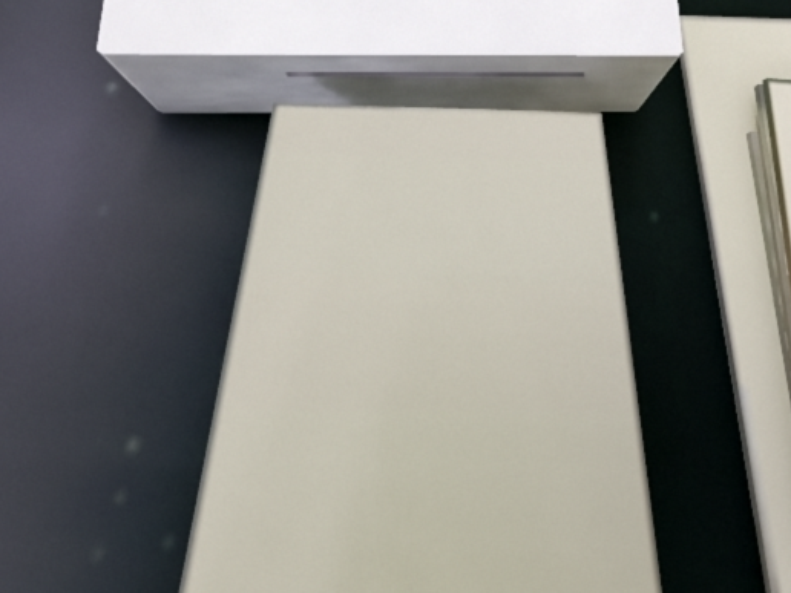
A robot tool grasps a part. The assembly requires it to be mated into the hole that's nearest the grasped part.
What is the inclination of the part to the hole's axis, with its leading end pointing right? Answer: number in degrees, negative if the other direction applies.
1

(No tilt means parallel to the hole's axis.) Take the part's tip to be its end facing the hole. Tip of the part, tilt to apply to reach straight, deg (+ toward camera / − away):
21°

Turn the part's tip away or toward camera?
toward

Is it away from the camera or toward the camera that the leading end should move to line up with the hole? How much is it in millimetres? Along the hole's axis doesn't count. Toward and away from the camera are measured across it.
away, 12 mm

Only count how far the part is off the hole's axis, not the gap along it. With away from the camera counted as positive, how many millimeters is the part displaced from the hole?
-12 mm
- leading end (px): [439, 111]
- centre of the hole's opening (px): [437, 74]
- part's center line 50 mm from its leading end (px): [429, 443]
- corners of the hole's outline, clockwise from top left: [285, 72], [586, 72], [584, 77], [287, 76]
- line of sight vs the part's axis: 52°
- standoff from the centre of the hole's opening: 10 mm
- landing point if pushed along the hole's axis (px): [439, 51]
